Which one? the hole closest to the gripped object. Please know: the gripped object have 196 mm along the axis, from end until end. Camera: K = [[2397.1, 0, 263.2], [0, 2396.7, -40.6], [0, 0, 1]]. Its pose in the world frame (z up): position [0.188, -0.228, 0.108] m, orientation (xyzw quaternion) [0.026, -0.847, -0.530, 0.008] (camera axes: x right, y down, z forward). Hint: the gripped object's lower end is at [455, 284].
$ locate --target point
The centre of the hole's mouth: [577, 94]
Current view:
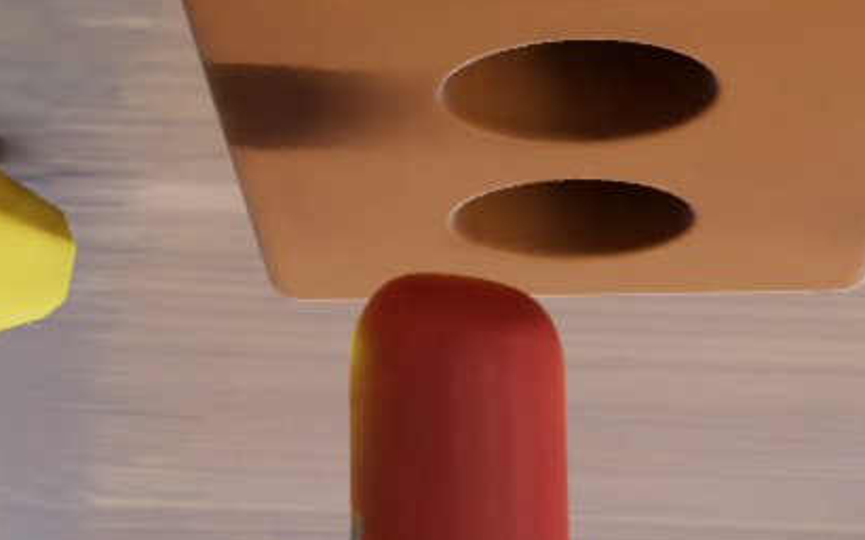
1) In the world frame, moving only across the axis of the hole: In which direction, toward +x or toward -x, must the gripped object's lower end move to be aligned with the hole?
-x
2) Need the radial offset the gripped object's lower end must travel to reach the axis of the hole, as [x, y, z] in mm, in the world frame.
[-9.0, -2.6, 0.0]
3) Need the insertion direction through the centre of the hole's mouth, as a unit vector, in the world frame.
[0.00, 0.00, -1.00]
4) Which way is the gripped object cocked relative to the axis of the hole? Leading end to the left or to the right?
right
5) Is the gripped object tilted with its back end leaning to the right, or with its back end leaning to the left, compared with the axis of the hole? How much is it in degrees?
4.8 degrees left
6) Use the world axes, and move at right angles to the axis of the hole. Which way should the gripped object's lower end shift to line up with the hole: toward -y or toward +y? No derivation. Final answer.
-y
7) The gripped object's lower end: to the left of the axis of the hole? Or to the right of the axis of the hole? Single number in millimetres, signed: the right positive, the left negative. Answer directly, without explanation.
-9.3
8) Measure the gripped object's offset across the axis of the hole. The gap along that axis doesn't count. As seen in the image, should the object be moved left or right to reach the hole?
Right
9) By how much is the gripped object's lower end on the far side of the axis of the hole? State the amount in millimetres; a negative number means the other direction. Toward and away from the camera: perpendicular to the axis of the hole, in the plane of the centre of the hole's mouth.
1.1
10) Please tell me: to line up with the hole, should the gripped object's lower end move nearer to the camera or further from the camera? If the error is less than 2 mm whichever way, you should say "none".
none
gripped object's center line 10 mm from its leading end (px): [446, 421]
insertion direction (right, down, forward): [0.01, -0.90, 0.44]
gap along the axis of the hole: 13.8 mm
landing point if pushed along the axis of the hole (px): [451, 104]
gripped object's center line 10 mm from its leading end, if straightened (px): [458, 422]
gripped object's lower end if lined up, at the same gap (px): [586, 276]
